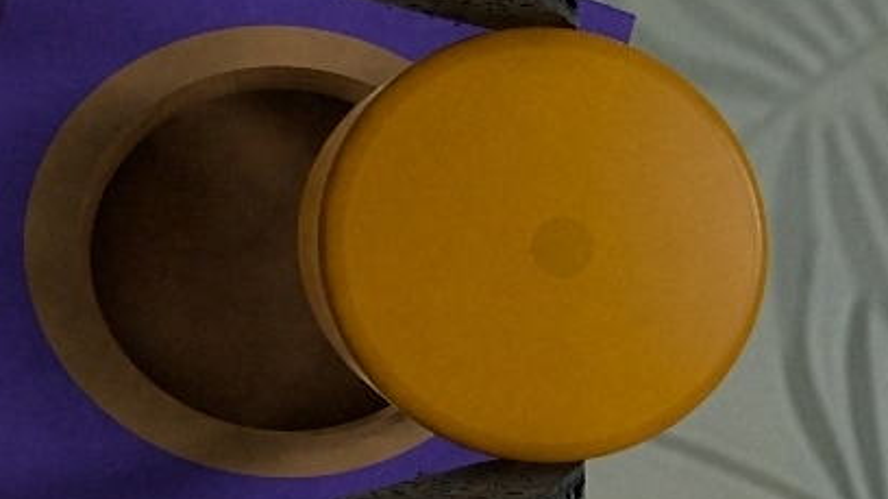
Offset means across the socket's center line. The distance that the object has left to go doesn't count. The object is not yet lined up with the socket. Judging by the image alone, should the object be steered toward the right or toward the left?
Toward the left

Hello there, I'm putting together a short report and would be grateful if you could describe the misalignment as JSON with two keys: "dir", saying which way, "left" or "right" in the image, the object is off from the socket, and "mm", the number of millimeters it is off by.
{"dir": "right", "mm": 26.1}

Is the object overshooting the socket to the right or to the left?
right

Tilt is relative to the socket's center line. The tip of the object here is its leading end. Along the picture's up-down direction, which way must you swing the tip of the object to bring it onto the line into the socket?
Downward

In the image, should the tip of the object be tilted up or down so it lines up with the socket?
down

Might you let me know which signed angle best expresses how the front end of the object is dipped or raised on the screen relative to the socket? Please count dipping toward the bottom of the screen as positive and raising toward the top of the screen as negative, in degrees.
-4°

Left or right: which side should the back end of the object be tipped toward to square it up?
Left

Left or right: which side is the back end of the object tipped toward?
Right

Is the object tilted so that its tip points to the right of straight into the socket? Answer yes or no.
no
